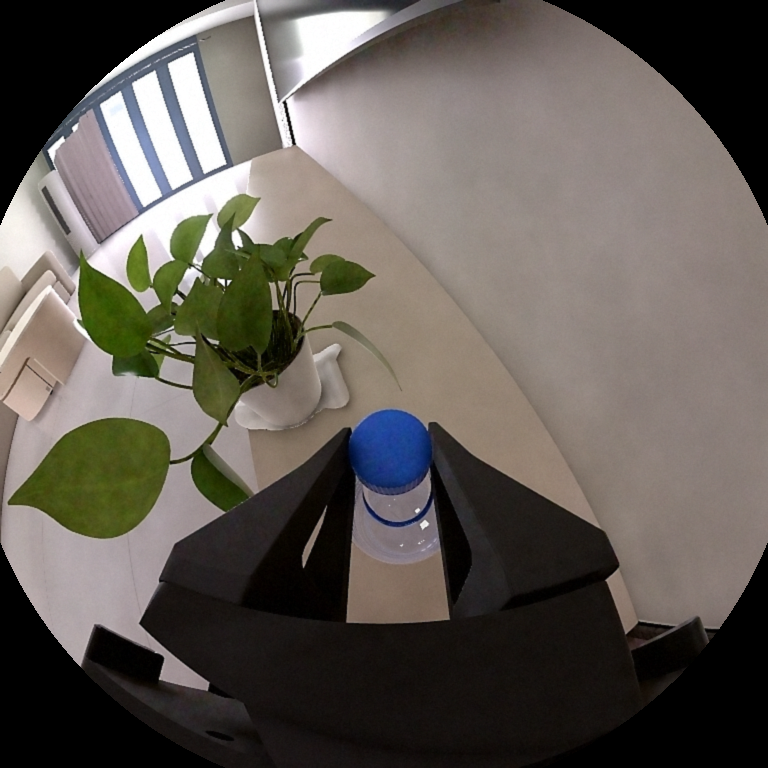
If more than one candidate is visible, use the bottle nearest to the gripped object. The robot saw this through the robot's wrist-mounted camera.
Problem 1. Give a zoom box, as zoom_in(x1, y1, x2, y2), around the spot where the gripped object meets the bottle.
zoom_in(310, 350, 480, 520)
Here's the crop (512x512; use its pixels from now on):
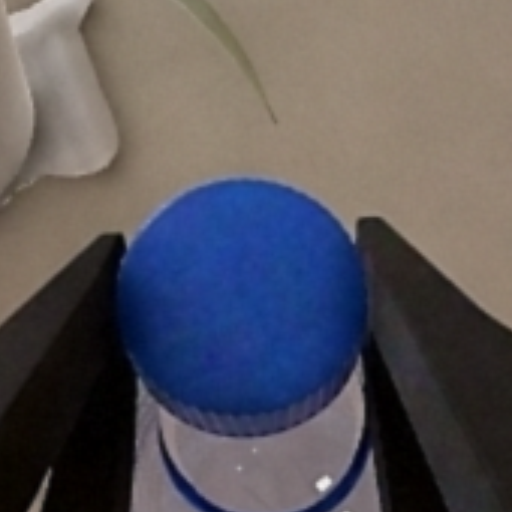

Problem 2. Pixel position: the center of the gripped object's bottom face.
(245, 322)

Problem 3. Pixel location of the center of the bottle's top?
(261, 410)

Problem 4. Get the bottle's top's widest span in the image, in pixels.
205 px

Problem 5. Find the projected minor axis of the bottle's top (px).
193 px

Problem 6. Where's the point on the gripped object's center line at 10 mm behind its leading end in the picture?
(241, 296)

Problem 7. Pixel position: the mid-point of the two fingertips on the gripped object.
(243, 264)

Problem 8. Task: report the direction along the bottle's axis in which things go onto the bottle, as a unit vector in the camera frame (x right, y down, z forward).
[0.08, 0.53, 0.85]

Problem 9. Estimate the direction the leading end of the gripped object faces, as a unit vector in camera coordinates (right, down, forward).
[0.07, 0.52, 0.85]

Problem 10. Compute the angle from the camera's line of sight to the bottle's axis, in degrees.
12 degrees

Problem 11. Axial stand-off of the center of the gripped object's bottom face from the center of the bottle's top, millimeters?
Can't tell exactly from nearly end-on: probably 0 to 8 mm. A side view would settle it.

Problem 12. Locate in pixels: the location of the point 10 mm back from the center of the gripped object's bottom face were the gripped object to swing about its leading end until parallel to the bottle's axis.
(240, 296)

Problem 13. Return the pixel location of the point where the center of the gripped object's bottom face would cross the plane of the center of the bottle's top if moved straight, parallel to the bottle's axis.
(247, 332)

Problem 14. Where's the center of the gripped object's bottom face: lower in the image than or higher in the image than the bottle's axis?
higher

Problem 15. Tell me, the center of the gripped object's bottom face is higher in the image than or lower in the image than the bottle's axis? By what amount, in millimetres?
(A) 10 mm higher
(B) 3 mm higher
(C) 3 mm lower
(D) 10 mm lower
A

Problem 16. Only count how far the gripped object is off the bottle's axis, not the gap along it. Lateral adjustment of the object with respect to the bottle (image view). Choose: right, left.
Right

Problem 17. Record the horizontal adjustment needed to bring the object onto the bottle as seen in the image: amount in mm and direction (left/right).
2 mm right
